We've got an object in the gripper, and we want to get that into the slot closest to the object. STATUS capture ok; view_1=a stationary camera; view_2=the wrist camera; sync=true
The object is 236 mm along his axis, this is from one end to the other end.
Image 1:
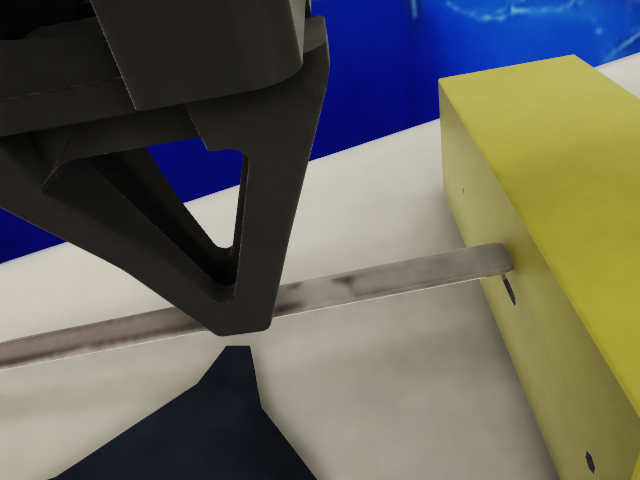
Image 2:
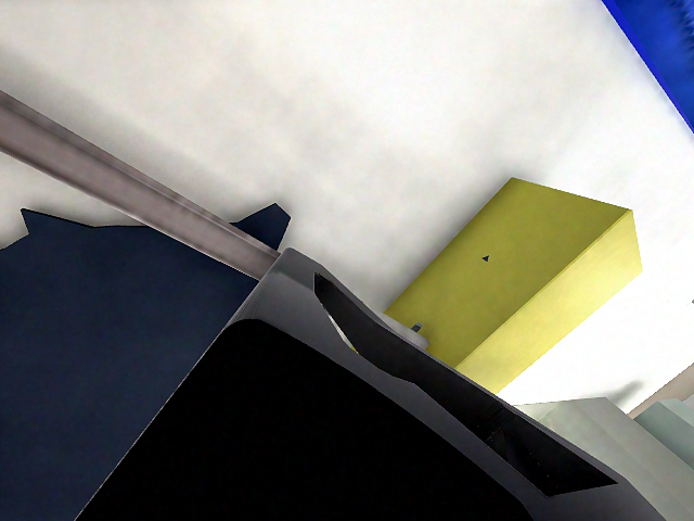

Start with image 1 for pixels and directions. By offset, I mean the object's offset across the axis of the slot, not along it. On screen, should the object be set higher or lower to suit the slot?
lower

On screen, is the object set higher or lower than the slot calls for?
higher

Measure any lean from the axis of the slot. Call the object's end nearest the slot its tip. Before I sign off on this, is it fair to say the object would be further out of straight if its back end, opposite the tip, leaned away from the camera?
Yes

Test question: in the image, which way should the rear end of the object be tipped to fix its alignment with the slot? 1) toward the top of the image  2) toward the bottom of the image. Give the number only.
1

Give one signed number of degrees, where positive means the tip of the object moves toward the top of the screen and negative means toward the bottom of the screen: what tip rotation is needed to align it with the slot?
-3

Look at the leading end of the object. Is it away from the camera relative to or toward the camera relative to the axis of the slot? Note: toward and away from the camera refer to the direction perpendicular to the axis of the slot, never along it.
toward

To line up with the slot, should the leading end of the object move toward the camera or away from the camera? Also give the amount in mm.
away, 7.0 mm
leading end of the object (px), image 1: (508, 255)
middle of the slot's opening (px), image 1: (507, 285)
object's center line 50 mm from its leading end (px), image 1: (313, 293)
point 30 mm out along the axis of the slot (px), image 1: (392, 301)
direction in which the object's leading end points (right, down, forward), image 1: [0.97, -0.20, -0.14]
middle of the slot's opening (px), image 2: (411, 332)
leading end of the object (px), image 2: (421, 349)
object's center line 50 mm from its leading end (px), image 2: (341, 305)
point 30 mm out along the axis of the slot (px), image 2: (371, 312)
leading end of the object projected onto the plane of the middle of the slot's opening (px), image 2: (422, 349)
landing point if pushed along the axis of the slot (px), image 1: (509, 255)
